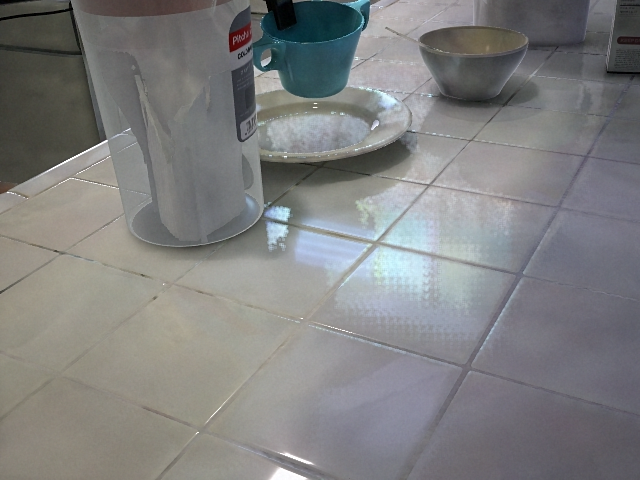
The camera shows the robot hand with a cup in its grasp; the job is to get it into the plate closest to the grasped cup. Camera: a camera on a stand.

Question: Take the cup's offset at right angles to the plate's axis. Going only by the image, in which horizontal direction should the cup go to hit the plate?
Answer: Leftward
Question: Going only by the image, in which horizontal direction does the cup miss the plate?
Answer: Rightward
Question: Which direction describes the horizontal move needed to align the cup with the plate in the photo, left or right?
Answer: Left
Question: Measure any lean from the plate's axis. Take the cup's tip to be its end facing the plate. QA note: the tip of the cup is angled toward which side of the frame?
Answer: Left
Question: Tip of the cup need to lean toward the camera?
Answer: Yes
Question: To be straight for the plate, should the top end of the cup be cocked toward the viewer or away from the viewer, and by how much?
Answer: Away from the viewer, 9°
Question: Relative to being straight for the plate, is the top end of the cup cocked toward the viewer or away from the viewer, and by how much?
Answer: Toward the viewer, 9°
